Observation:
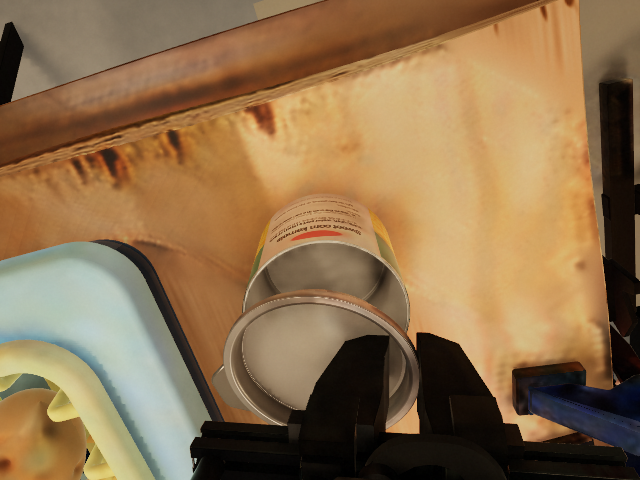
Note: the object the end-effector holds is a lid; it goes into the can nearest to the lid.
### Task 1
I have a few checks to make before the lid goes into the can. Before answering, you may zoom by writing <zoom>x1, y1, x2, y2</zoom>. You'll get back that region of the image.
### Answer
<zoom>90, 130, 440, 480</zoom>
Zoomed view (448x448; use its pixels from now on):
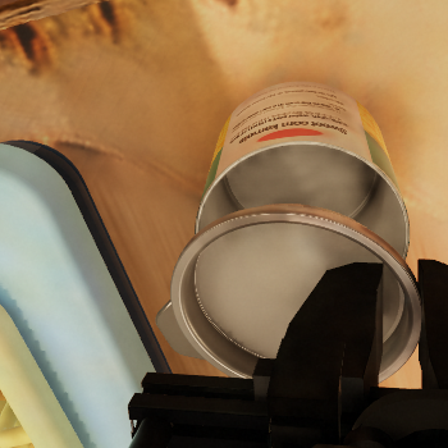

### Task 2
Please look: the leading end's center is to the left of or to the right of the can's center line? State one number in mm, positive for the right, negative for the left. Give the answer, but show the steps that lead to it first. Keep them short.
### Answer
Leading end at (298, 288), can at (302, 239)
Gap along the axis ≈ 18.5 mm
Pushed straight in, it lands at (298, 250)
Its miss has a component of 4.4 px to the left
Scale that way ≈ 3.58 px/mm
Offset = 4.4 / 3.58 = 1.2 mm
Final answer: -1.2

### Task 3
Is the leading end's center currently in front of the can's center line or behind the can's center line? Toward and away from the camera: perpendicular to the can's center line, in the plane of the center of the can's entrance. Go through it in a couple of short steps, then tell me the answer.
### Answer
Leading end at (298, 288), can at (302, 239)
Gap along the axis ≈ 18.5 mm
Pushed straight in, it lands at (298, 250)
Its miss has a component of 10.3 px away from the viewer
Scale that way ≈ 3.1 px/mm
Offset = 10.3 / 3.1 = 3.3 mm
Final answer: Behind

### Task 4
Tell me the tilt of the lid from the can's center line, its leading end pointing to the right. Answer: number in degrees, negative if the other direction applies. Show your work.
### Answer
Leading end at (298, 288)
10 mm back along its center line: (292, 317)
If it were straight, that would be at (298, 313)
The difference has a component of 6.0 px to the left
At about 4.14 px/mm, that's 6.0 / 4.14 = 1.4 mm
Its rear end leans asin(1.4 / 10) = 8° that way, so its leading end points to the right
Final answer: 8

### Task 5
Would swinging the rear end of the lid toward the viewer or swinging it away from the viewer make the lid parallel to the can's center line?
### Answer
Toward

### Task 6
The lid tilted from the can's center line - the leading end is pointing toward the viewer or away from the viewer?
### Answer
Toward

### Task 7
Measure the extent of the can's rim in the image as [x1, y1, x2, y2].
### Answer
[199, 144, 405, 324]

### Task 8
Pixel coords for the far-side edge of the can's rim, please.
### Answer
(303, 324)

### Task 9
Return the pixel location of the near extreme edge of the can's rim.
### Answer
(301, 144)

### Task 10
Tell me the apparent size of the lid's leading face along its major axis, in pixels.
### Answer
215

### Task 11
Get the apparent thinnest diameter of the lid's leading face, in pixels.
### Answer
157

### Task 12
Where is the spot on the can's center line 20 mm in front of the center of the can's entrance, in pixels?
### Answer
(303, 281)

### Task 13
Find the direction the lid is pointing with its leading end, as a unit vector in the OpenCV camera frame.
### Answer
[0.14, -0.51, 0.85]

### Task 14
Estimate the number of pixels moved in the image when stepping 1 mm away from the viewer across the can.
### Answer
3.1
